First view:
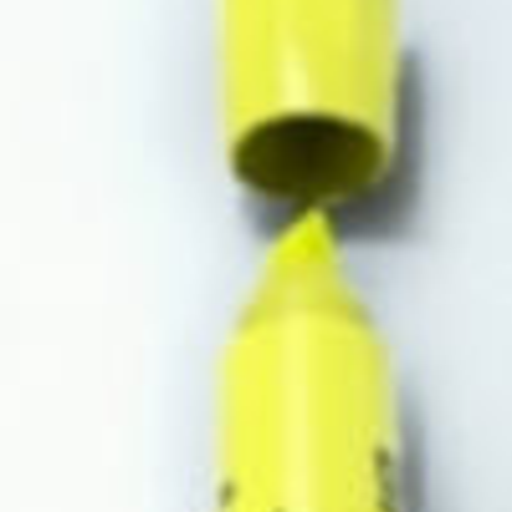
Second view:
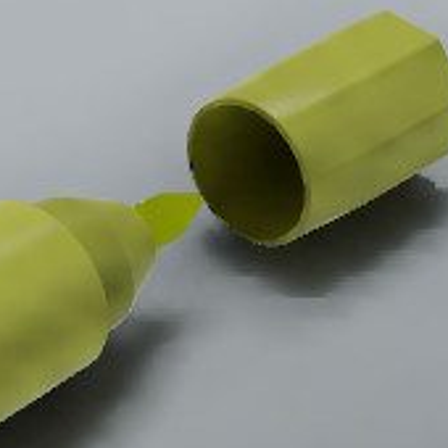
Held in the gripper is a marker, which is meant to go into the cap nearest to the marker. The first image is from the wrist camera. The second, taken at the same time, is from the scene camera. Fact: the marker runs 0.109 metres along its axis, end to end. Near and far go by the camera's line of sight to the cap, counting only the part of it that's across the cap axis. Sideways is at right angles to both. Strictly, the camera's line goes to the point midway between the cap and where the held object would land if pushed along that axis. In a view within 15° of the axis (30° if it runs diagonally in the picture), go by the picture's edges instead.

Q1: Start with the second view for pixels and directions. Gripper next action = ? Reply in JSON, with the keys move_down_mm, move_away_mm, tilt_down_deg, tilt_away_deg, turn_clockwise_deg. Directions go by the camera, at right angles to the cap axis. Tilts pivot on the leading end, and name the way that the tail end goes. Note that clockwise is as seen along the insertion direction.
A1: {"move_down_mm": 0.2, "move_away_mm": -0.6, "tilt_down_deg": 0, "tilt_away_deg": 1, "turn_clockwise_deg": 0}
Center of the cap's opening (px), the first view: (308, 158)
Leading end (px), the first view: (303, 217)
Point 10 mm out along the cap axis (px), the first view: (309, 244)
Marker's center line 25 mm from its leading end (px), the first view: (311, 446)
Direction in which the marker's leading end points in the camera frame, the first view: [-0.05, -0.78, 0.62]
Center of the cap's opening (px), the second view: (246, 173)
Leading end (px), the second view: (188, 203)
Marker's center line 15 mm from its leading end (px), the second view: (50, 279)
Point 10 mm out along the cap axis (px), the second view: (165, 218)
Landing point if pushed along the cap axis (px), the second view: (242, 173)
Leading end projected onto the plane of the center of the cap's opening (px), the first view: (303, 160)
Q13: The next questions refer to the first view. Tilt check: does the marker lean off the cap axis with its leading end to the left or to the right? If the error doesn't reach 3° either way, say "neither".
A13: neither
